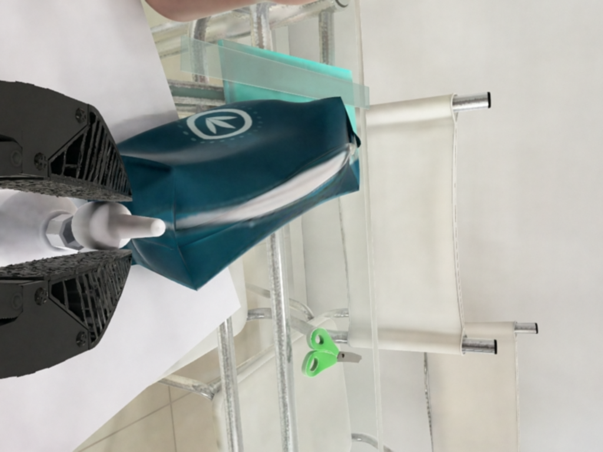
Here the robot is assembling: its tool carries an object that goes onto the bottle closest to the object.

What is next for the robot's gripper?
Shift the object 3.3 mm down in the image and 2.7 mm toward the camera. Then slide it straight on.

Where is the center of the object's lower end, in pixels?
(93, 225)

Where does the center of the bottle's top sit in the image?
(77, 232)

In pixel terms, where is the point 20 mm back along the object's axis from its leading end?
(122, 226)

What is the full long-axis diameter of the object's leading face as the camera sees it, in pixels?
48

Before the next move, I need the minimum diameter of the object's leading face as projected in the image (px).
45

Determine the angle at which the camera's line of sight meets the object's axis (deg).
30

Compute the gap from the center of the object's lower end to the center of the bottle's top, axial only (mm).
7.6

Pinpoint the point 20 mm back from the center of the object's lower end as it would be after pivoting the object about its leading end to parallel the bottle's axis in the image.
(122, 226)

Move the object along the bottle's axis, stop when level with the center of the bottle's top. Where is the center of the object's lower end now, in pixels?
(84, 225)
